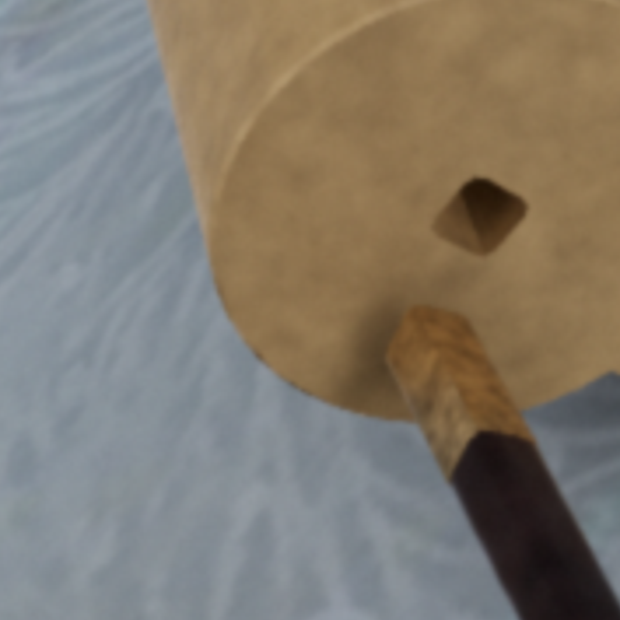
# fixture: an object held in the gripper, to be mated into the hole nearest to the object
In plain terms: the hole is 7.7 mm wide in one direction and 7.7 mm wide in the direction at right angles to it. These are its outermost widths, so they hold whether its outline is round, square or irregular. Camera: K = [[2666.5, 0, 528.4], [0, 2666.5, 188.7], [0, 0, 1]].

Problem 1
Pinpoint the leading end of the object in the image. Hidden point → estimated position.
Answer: (425, 334)

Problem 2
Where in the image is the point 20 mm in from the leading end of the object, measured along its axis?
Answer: (486, 452)

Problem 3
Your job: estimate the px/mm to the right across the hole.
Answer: 10.4

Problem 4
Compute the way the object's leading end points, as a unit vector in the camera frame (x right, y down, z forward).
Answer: [-0.31, -0.49, 0.82]

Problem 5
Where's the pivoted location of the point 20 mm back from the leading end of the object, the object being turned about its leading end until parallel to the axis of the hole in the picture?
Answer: (471, 471)

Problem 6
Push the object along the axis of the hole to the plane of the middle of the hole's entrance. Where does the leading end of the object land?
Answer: (411, 293)

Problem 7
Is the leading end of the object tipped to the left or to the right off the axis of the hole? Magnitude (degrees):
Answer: 5.4 degrees left

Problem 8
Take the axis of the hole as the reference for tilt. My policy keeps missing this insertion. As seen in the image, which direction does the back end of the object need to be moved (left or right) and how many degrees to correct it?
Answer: Left, 5.4 degrees

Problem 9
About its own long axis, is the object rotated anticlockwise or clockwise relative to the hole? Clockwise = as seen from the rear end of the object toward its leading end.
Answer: Anticlockwise

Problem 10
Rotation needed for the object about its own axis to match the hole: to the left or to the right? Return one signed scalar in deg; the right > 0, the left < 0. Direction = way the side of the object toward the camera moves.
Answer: 11.7

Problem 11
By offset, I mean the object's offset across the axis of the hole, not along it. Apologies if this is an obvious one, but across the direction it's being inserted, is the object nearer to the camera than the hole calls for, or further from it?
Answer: further

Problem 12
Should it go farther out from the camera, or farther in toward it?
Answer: Farther in toward the camera, 6.0 mm.

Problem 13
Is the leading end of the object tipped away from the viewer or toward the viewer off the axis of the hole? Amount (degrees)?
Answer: 3.9 degrees away

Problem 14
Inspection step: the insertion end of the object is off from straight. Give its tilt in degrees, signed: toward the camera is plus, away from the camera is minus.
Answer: -3.9°
